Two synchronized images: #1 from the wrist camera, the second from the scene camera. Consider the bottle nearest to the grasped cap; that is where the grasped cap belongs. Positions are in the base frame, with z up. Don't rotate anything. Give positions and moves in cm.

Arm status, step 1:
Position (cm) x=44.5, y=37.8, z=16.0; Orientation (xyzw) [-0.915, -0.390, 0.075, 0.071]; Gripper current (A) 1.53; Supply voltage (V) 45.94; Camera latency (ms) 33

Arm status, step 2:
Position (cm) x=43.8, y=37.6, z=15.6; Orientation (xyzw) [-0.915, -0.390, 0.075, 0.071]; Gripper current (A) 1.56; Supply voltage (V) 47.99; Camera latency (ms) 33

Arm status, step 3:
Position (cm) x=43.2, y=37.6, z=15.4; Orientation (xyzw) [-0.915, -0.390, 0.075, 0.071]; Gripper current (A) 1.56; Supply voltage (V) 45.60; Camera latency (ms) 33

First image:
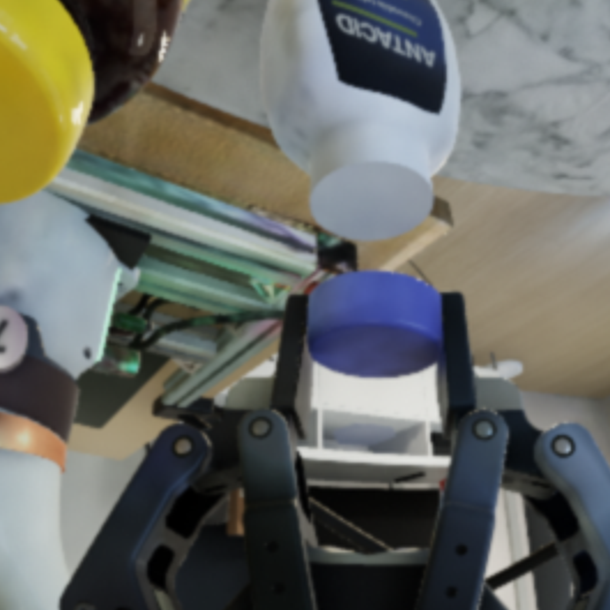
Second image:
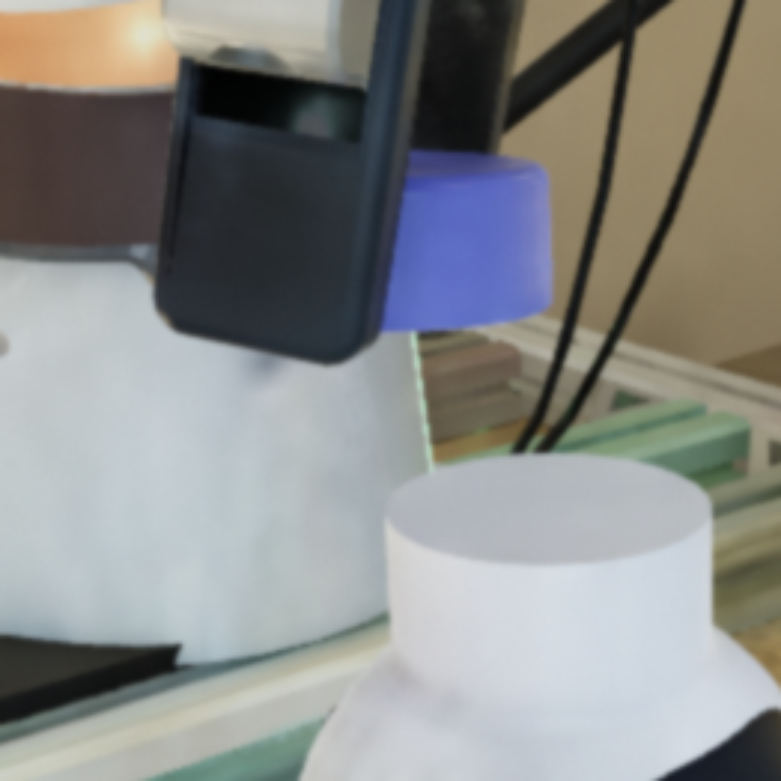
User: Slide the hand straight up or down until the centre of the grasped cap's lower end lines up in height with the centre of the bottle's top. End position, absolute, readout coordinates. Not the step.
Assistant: x=43.2, y=37.6, z=13.2
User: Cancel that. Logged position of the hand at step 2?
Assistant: x=43.8, y=37.6, z=15.6
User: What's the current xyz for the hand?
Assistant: x=43.2, y=37.6, z=15.4
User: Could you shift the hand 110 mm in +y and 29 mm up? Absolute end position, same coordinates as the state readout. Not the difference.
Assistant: x=43.2, y=48.6, z=18.3
